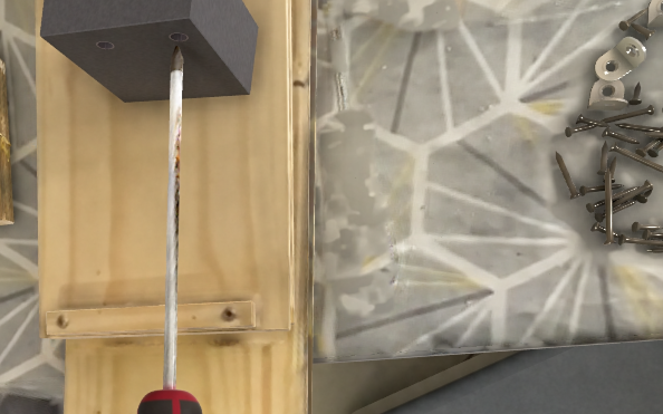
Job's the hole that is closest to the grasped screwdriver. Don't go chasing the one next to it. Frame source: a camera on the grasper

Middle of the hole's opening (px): [178, 37]
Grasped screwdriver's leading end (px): [176, 46]
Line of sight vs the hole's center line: 66°
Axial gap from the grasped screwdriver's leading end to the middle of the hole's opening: 2.4 mm
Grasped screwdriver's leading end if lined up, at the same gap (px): [177, 43]
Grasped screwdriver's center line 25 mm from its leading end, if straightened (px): [169, 107]
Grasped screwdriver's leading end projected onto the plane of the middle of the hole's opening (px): [177, 41]

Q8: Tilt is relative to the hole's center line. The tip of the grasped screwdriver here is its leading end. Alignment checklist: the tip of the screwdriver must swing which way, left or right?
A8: right

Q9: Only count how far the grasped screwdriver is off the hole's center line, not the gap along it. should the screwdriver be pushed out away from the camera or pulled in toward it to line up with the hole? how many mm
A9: pulled in toward the camera, 3.7 mm

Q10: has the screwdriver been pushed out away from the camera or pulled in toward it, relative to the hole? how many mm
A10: pushed out away from the camera, 3.7 mm

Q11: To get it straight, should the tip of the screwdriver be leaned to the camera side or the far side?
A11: Lean it 15° to the camera side.

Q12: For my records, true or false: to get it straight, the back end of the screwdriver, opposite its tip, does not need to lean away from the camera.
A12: False
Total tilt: 16°
